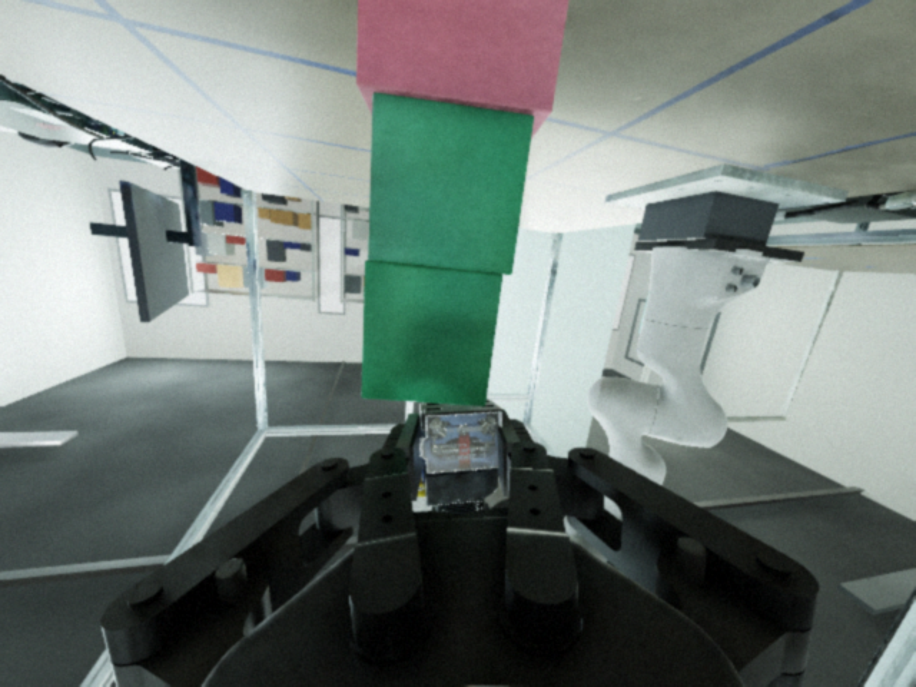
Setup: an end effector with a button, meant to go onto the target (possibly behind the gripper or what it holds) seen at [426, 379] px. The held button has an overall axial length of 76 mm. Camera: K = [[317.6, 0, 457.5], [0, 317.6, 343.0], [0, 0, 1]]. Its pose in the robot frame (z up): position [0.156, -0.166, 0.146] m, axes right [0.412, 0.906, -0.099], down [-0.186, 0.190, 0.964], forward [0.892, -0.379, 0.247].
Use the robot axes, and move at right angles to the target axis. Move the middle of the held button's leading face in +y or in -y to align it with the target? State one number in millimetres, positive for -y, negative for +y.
15.9

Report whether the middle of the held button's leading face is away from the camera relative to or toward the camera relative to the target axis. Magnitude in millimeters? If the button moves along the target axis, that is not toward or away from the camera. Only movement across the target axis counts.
toward, 3.7 mm

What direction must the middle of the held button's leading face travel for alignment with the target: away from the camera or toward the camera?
away

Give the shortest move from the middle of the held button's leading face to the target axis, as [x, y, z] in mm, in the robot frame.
[-3.3, -15.9, 0.0]

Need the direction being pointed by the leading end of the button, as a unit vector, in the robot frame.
[0.17, -0.21, -0.96]

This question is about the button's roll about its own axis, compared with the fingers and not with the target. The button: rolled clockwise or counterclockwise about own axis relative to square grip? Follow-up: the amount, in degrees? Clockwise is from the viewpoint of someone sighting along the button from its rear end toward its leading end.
clockwise, 7°

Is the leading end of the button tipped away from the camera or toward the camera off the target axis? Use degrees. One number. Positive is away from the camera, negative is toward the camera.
14

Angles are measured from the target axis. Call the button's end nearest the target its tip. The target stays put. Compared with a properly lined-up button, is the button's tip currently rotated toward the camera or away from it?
The tip is rotated 14° away from the camera.
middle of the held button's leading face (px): [459, 405]
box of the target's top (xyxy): [360, 359, 486, 407]
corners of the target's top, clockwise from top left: [382, 359], [472, 366], [486, 407], [360, 399]
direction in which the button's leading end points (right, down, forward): [-0.02, -1.00, -0.01]
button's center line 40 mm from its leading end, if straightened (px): [451, 481]
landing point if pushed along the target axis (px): [461, 385]
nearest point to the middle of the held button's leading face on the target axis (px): [425, 398]
